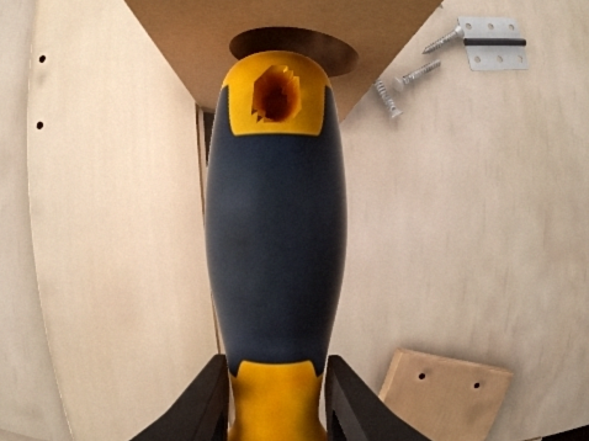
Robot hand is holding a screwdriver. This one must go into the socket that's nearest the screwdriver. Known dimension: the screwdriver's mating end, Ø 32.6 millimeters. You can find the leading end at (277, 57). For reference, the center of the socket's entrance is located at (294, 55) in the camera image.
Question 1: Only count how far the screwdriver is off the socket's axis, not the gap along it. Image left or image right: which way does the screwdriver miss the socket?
Image left
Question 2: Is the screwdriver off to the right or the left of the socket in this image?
The left
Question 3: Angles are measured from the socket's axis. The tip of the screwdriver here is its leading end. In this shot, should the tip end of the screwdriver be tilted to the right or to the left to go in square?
It should be tilted to the right.
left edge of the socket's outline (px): (227, 48)
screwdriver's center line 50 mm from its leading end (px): (275, 257)
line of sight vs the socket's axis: 68°
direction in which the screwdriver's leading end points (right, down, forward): [0.00, -1.00, -0.03]
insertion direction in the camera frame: [0.12, -0.99, -0.03]
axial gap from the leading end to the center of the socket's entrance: 1.0 mm
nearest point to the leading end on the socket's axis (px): (293, 59)
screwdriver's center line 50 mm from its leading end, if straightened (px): (252, 255)
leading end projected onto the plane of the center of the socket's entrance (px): (277, 54)
